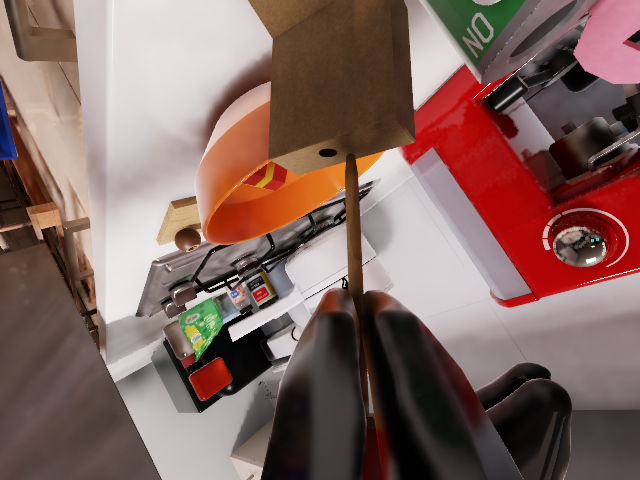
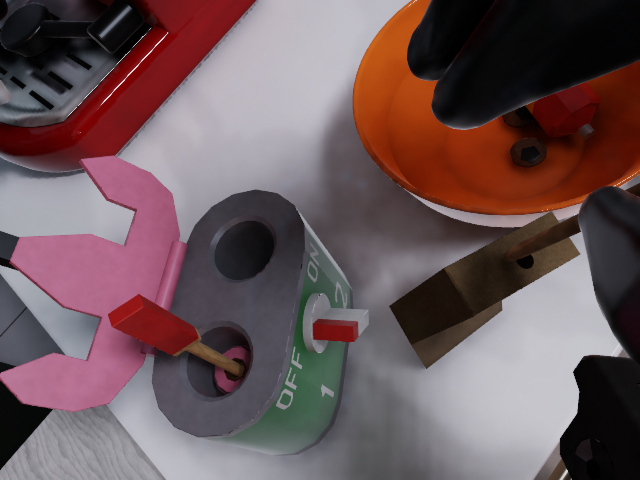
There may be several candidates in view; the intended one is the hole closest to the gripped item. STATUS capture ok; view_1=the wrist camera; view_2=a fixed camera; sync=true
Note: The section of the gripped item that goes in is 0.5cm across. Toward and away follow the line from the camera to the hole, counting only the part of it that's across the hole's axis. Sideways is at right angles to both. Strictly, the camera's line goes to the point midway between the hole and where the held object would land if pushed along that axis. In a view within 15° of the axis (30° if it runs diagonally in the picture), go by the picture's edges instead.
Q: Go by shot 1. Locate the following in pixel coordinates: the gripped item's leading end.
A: (350, 154)

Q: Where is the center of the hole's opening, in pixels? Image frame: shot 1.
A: (327, 153)

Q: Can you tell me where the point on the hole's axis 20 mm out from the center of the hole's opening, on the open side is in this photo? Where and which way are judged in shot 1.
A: (328, 203)

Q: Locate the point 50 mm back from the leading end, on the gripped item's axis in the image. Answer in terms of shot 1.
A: (355, 287)

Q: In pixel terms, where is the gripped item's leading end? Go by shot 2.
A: (505, 258)

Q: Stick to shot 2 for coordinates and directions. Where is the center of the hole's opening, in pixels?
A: (524, 259)

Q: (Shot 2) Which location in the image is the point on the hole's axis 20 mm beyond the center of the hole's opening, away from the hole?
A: (559, 240)

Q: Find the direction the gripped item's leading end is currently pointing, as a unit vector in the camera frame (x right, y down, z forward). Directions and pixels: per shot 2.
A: [-0.20, 0.28, 0.94]

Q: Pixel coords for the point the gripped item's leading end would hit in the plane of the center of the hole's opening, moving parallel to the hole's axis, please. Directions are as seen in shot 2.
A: (503, 258)

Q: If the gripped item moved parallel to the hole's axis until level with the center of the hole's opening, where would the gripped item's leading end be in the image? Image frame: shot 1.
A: (350, 151)

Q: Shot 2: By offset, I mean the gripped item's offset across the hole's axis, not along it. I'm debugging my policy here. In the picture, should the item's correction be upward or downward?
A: Downward

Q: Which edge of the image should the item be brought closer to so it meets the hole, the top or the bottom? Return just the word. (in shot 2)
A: bottom

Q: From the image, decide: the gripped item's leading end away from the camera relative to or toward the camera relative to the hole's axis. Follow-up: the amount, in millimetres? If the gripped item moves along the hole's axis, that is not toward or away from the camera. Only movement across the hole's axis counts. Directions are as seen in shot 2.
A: Toward, 8 mm

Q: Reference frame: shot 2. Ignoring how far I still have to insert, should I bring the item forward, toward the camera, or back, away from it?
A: I should bring it back.

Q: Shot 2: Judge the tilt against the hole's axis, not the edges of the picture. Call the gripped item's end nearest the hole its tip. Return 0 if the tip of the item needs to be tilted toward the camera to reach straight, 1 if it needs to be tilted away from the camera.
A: 0

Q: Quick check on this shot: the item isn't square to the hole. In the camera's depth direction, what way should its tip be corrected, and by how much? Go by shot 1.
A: Toward the camera, 4°
